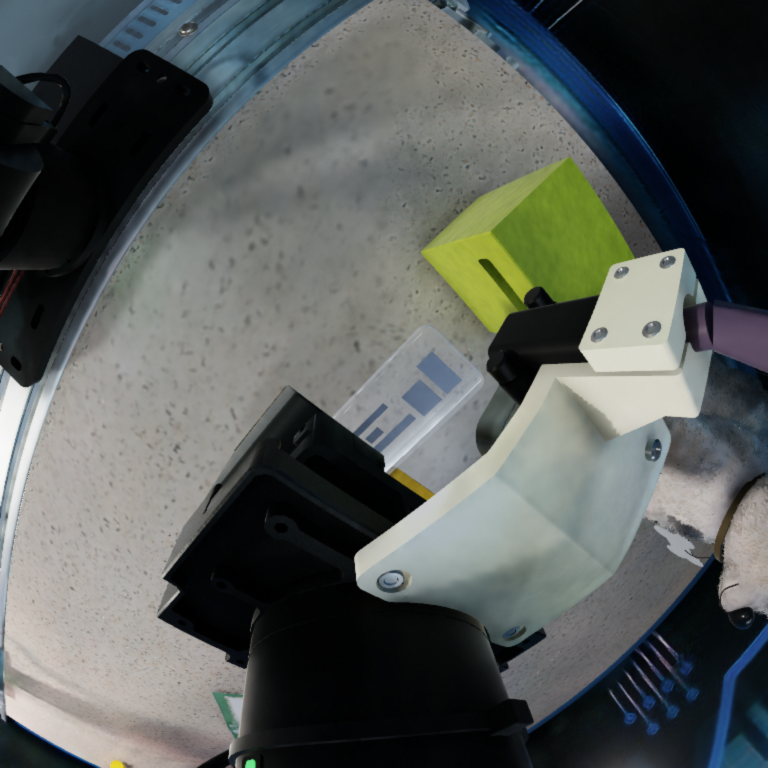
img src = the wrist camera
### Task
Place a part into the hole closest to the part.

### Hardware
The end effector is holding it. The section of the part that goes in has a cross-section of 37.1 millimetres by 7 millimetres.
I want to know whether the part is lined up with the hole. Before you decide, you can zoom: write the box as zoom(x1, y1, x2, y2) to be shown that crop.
zoom(300, 210, 600, 510)
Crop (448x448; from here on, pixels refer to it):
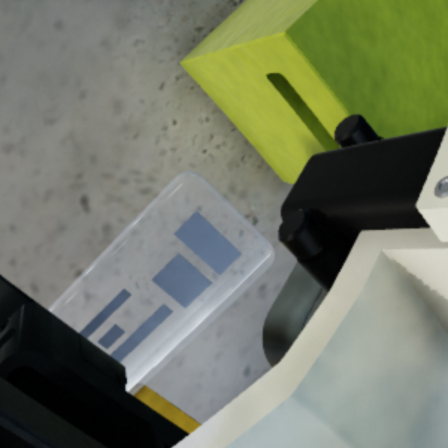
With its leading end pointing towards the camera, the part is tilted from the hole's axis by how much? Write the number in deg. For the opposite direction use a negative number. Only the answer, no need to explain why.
10
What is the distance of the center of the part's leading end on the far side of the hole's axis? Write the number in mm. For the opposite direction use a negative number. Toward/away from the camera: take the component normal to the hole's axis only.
5.9
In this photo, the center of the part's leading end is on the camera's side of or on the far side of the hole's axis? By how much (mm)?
5.9 mm to the far side
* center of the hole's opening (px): [317, 129]
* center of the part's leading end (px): [237, 209]
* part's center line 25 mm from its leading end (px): [173, 273]
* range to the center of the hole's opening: 15.8 cm
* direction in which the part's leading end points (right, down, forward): [0.68, -0.70, -0.23]
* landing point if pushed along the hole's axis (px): [311, 133]
